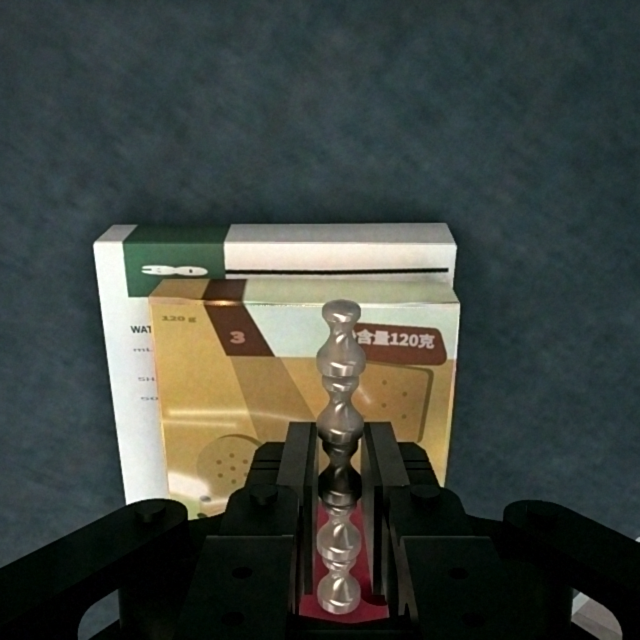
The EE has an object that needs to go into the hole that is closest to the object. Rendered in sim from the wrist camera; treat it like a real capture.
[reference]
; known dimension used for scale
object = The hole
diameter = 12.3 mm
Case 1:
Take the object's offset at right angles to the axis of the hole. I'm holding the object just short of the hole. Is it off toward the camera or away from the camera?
It's off toward the camera.
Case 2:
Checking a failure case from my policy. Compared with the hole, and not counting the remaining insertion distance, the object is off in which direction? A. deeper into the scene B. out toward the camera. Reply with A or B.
B
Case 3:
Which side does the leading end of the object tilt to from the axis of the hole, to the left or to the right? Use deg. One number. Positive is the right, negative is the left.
0
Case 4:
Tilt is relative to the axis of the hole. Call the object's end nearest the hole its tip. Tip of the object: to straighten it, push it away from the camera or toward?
Away
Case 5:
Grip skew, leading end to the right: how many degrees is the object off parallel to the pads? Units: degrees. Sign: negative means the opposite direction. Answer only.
0
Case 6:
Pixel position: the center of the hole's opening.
(379, 588)
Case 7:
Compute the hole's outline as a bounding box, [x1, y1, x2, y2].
[356, 571, 402, 605]
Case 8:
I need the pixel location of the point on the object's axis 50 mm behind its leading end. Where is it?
(340, 426)
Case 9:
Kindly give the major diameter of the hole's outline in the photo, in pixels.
46 px
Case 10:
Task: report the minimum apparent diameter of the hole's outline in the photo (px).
34 px
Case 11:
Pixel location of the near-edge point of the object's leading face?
(337, 616)
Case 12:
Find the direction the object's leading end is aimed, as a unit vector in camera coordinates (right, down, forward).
[0.00, 0.94, 0.35]
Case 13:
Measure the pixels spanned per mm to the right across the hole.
3.7
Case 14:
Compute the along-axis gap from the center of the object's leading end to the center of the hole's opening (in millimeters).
6 mm
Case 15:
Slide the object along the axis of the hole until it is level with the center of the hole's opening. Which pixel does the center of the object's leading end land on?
(338, 618)
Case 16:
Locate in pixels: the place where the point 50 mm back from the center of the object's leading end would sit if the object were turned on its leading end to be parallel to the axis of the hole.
(340, 431)
